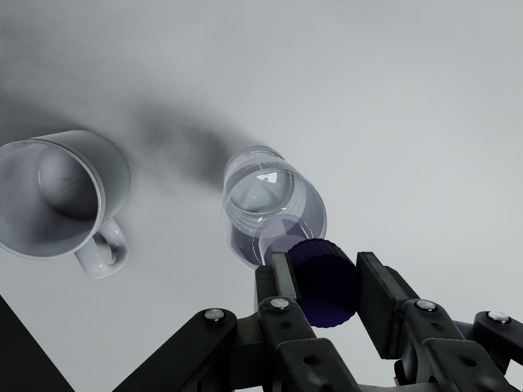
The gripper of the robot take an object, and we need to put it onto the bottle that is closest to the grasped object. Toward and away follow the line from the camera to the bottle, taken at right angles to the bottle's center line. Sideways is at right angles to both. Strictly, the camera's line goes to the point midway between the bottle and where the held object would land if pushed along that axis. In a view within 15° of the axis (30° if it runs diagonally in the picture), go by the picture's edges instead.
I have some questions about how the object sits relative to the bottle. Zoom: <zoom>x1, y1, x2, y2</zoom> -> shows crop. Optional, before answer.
<zoom>240, 200, 400, 360</zoom>
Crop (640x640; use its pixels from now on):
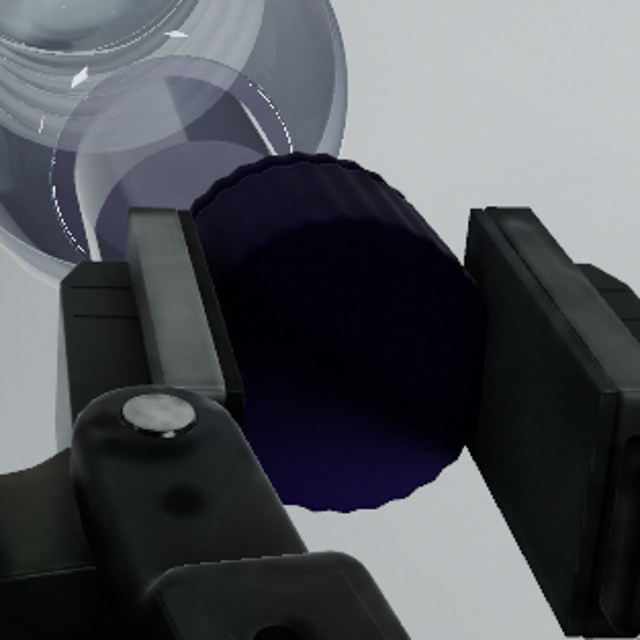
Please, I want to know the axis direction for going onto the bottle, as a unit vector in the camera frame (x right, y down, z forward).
[-0.08, -0.22, 0.97]
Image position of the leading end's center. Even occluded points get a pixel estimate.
[296, 283]
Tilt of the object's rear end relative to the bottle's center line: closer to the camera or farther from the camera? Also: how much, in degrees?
Closer, 4°
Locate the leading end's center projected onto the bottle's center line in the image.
[212, 270]
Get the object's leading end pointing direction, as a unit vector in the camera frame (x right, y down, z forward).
[-0.06, -0.15, 0.99]
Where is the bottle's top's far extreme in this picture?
[224, 281]
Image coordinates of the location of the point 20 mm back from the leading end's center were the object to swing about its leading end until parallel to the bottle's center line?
[339, 364]
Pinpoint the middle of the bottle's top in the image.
[174, 177]
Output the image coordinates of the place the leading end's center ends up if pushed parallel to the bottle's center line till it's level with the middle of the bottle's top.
[246, 188]
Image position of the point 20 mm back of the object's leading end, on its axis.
[334, 350]
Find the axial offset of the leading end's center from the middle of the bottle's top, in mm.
30.5 mm
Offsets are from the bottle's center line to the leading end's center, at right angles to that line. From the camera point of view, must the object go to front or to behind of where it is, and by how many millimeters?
To front, 5.4 mm
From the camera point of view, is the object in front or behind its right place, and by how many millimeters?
Behind, 5.4 mm
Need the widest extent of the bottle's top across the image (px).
250 px
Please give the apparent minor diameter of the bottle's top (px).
233 px
